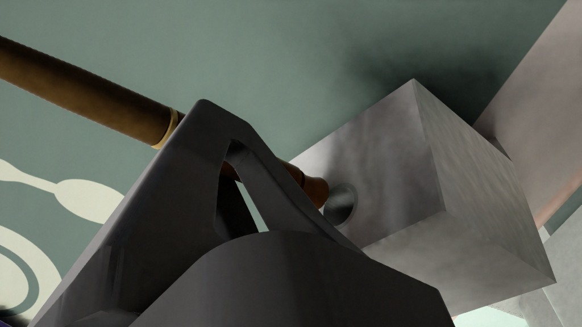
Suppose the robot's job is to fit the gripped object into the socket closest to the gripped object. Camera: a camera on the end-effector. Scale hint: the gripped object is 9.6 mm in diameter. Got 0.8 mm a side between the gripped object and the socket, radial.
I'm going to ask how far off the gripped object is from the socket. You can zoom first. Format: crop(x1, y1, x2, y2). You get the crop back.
crop(290, 170, 390, 270)
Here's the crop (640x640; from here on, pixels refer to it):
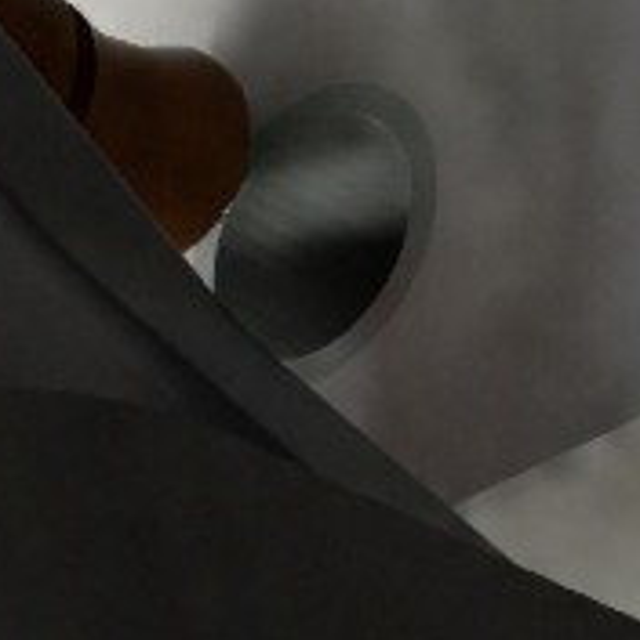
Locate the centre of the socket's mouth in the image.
[309, 234]
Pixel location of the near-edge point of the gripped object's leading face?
[242, 198]
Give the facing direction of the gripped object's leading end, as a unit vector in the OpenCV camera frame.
[0.72, 0.34, 0.60]
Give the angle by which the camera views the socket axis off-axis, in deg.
50
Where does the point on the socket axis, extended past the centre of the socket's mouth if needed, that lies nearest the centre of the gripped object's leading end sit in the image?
[242, 198]
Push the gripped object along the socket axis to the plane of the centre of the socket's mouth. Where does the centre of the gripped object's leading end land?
[241, 198]
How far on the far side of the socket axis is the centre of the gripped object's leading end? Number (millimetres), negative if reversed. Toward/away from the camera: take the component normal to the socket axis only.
5
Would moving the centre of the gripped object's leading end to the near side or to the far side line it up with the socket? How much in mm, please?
5 mm to the near side
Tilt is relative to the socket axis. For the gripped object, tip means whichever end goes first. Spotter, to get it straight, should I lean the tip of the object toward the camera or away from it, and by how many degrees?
Toward the camera, 4°
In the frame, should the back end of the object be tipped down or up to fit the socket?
up
